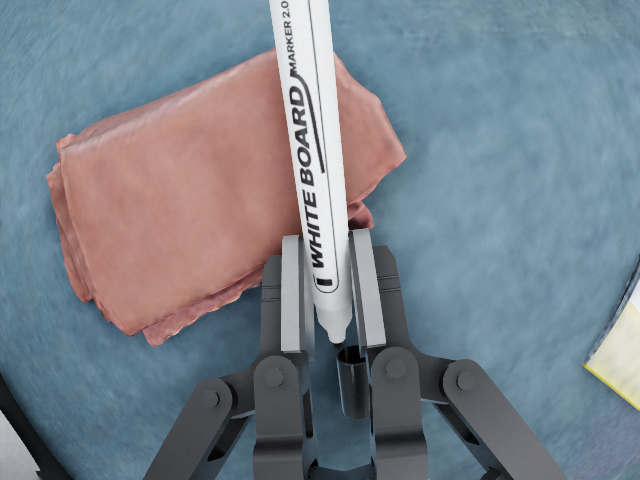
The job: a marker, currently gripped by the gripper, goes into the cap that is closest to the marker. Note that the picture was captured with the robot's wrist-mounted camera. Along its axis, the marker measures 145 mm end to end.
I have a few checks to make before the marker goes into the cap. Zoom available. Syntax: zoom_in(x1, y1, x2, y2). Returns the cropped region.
zoom_in(280, 290, 390, 400)
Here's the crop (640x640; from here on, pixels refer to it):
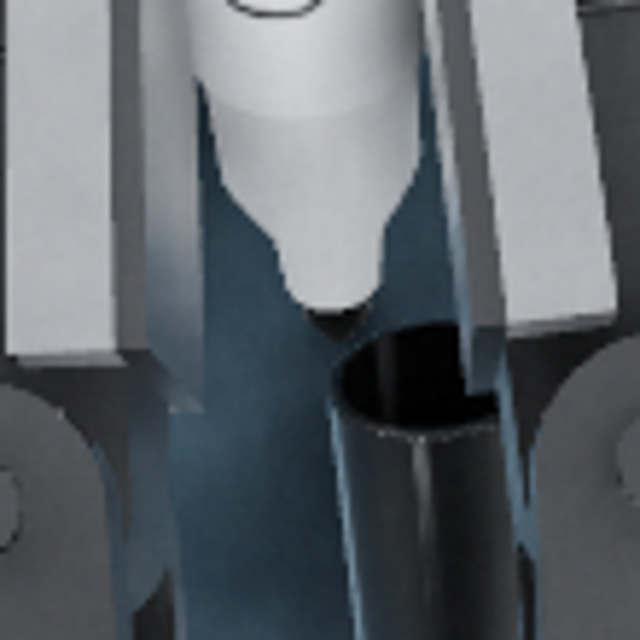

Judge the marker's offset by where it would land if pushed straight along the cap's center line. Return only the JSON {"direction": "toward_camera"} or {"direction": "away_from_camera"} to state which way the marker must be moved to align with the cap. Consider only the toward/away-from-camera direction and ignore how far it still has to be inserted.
{"direction": "toward_camera"}

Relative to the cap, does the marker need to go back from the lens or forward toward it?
Forward toward the lens, 2 mm.

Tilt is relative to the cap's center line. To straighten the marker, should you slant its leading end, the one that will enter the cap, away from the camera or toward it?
toward

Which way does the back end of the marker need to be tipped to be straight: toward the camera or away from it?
The back end needs to be tipped away from the camera.
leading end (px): [339, 335]
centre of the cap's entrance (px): [433, 374]
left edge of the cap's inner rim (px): [339, 385]
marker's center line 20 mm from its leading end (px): [316, 121]
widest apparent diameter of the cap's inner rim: 188 px
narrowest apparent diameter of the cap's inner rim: 103 px
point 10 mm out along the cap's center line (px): [421, 253]
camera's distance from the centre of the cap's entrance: 13.1 cm
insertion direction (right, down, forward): [0.12, 0.97, 0.23]
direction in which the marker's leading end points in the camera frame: [0.11, 0.88, 0.46]
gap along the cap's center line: 3 mm
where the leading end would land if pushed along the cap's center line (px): [343, 371]
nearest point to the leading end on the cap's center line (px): [430, 338]
